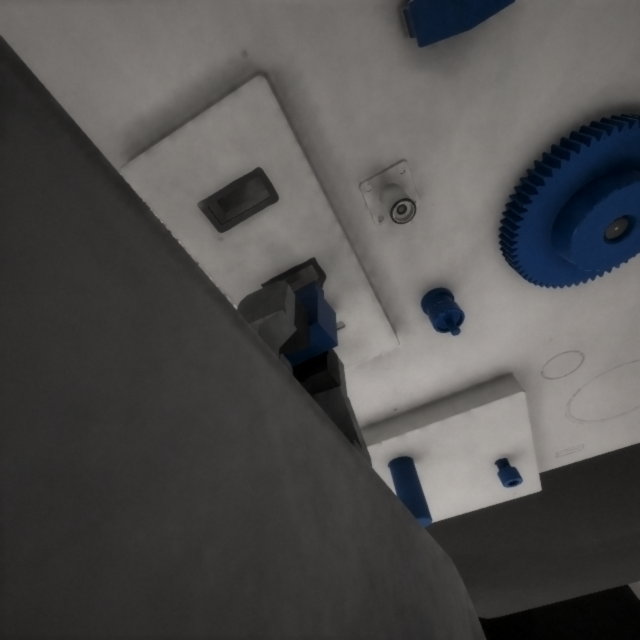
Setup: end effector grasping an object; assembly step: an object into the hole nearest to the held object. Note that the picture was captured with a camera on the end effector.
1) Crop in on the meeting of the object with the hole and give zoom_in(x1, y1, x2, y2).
zoom_in(230, 230, 350, 350)
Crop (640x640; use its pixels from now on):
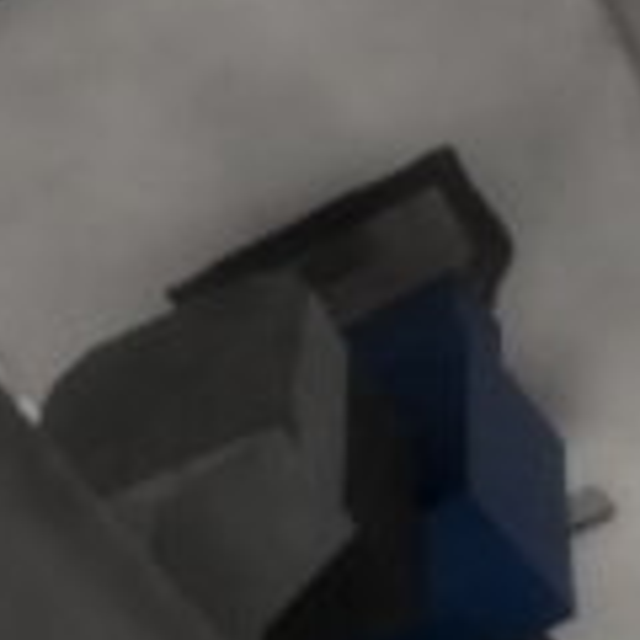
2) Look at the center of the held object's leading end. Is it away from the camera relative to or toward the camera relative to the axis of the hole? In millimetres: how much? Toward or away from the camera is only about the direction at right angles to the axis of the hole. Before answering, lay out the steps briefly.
Leading end at (386, 359), hole at (355, 293)
Gap along the axis ≈ 4.7 mm
Pushed straight in, it lands at (382, 322)
Its miss has a component of 31.4 px away from the camera
Scale that way ≈ 11.51 px/mm
Offset = 31.4 / 11.51 = 2.7 mm
Answer: away, 2.7 mm
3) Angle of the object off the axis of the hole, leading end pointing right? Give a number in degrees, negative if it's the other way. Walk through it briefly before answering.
Leading end at (386, 359)
10 mm back along its center line: (383, 448)
If it were straight, that would be at (395, 445)
The difference has a component of 12.7 px left
At about 14.94 px/mm, that's 12.7 / 14.94 = 0.9 mm
Its back end leans asin(0.9 / 10) = 5° that way, so its leading end points right
Answer: 5
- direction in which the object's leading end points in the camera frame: [-0.02, -0.65, 0.76]
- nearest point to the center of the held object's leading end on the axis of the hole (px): (358, 330)
